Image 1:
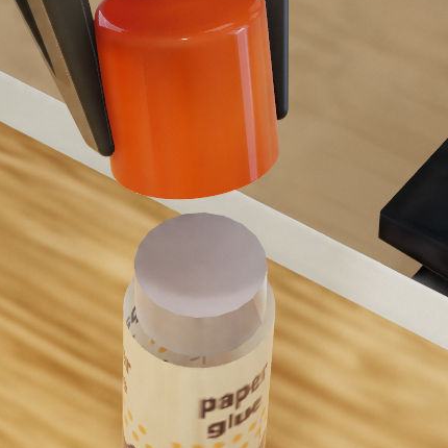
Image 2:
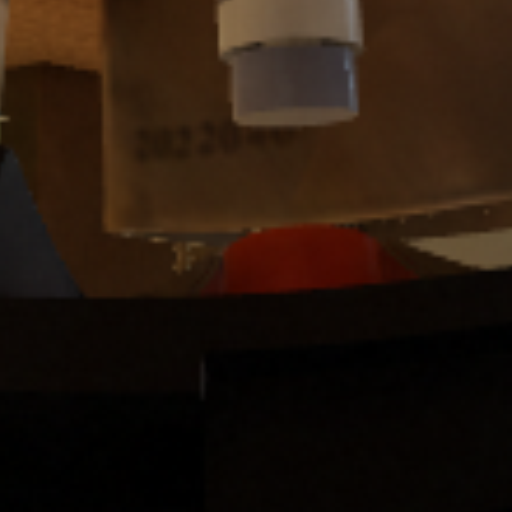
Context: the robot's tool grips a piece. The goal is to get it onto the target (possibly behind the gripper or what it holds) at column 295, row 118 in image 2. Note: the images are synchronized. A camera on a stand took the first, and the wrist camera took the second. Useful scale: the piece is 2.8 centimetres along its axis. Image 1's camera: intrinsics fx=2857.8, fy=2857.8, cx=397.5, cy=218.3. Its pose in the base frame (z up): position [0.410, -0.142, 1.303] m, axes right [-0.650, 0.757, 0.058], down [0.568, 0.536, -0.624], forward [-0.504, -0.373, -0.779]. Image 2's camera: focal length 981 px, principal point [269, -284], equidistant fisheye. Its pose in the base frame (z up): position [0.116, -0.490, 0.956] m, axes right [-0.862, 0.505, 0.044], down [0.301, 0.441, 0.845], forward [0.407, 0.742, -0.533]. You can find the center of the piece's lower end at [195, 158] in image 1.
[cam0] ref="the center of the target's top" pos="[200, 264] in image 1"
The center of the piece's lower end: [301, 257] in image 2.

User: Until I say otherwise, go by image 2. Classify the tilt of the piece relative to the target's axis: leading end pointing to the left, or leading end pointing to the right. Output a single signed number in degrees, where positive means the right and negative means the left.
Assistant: -0.4
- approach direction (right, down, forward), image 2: [-0.04, -0.85, 0.53]
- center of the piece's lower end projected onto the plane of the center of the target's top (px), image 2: [294, 116]
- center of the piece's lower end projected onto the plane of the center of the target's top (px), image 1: [195, 255]
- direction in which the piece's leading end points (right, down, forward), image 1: [0.08, 0.87, 0.49]
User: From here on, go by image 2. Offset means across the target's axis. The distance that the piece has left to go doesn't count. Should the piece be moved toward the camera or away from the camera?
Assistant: away from the camera
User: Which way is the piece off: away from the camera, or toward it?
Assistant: toward
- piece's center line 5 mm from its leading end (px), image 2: [303, 284]
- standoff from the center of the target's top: 25 mm
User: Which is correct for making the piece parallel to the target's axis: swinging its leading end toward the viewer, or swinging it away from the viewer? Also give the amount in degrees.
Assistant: 23.3° toward
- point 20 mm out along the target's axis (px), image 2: [301, 230]
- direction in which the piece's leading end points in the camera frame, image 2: [-0.04, -0.57, 0.82]
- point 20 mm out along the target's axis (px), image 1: [201, 187]
